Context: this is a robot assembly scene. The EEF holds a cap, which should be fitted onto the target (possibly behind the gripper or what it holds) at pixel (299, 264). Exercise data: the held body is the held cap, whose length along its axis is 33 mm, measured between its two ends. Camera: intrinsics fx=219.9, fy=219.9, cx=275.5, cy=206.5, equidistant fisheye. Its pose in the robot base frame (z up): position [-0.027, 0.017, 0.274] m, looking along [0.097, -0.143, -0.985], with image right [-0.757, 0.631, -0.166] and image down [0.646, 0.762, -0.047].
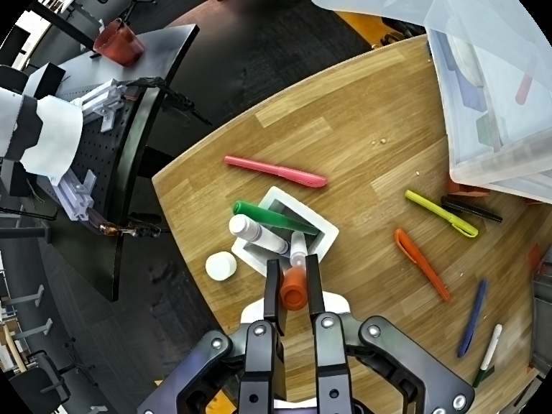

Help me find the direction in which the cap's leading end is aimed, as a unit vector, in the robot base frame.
[0.01, -0.04, -1.00]

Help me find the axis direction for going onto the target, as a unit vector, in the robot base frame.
[0.00, 0.00, -1.00]

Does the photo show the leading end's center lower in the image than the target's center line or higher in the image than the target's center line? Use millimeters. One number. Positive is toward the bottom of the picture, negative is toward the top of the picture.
+4.4

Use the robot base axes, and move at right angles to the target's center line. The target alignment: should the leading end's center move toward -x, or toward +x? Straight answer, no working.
-x

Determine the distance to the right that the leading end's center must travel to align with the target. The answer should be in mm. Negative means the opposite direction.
+0.4

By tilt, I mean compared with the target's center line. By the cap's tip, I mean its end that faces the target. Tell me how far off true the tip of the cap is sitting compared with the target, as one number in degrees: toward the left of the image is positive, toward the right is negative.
2°

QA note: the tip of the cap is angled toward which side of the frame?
Left
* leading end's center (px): [296, 278]
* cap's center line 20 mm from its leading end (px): [294, 289]
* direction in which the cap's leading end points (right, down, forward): [0.13, 0.03, 0.99]

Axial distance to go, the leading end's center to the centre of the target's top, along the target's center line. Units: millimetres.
Hard to tell when looking along the axis: about 16 to 32 mm. A side view would settle it.
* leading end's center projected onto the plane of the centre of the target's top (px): [298, 270]
